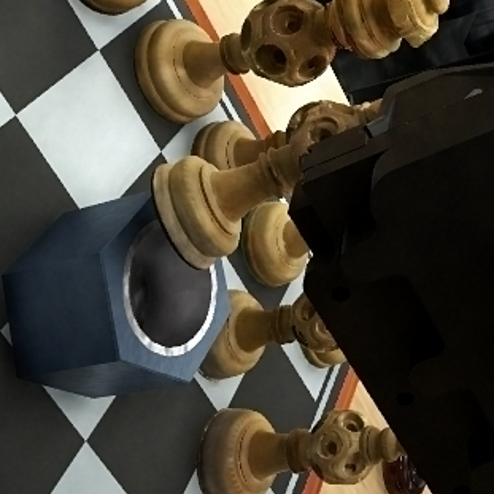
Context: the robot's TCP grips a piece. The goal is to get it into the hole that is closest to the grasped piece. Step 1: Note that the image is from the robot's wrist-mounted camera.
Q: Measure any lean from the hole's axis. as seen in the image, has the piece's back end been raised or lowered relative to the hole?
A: it's been raised.
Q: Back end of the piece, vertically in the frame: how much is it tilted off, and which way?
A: 13°, up
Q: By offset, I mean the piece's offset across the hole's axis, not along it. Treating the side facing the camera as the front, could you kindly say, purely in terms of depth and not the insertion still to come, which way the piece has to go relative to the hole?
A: Toward the back
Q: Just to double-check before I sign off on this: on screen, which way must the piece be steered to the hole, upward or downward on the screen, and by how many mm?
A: Downward, 16 mm
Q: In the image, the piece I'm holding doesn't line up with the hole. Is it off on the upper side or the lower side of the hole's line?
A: upper
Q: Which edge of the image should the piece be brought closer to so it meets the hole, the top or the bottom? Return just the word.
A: bottom
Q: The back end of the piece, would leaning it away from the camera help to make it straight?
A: No
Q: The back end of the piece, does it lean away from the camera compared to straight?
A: Yes
